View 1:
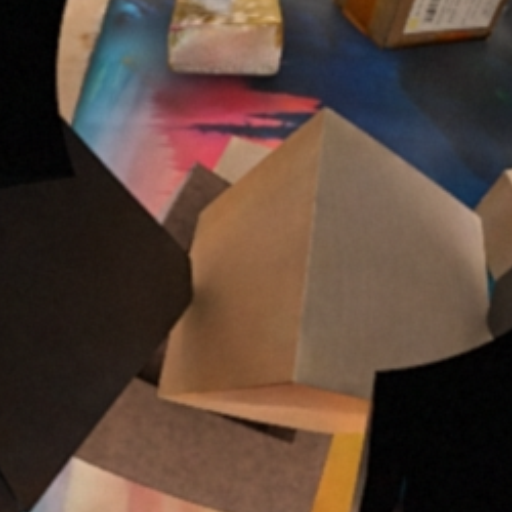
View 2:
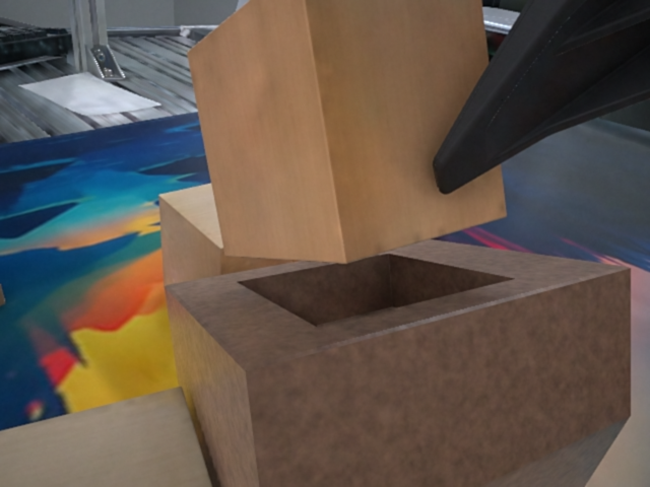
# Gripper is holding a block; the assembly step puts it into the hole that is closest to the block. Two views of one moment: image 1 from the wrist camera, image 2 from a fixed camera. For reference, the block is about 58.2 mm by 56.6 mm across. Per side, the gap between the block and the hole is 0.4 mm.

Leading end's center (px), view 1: [264, 328]
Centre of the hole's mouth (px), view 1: [245, 333]
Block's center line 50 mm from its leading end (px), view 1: [387, 286]
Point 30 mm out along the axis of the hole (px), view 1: [295, 317]
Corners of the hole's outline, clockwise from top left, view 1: [202, 219], [335, 299], [292, 444], [129, 374]
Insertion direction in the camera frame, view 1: [-0.55, 0.32, 0.77]
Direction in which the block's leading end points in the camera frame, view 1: [-0.60, 0.34, 0.72]
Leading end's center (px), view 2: [358, 237]
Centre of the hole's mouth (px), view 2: [362, 280]
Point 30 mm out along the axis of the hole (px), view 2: [353, 175]
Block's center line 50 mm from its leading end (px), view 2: [331, 57]
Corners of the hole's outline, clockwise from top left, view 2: [236, 281], [388, 253], [516, 278], [317, 327]
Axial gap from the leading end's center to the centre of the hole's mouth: 12 mm
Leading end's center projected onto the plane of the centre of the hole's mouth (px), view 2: [362, 280]
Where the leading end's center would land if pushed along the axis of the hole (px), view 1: [246, 334]
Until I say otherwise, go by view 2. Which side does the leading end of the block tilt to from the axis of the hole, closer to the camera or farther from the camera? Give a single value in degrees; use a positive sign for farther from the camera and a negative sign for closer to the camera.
-1
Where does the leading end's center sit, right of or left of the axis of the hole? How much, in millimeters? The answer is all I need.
0 mm
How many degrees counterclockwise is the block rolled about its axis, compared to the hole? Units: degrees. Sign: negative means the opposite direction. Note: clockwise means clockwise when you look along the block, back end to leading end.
+10
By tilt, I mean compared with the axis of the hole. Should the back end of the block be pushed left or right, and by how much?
Right, 4°
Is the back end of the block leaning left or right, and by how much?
Left, 4°
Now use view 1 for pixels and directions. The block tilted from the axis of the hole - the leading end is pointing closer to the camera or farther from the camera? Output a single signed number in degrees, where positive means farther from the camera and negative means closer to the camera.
-4
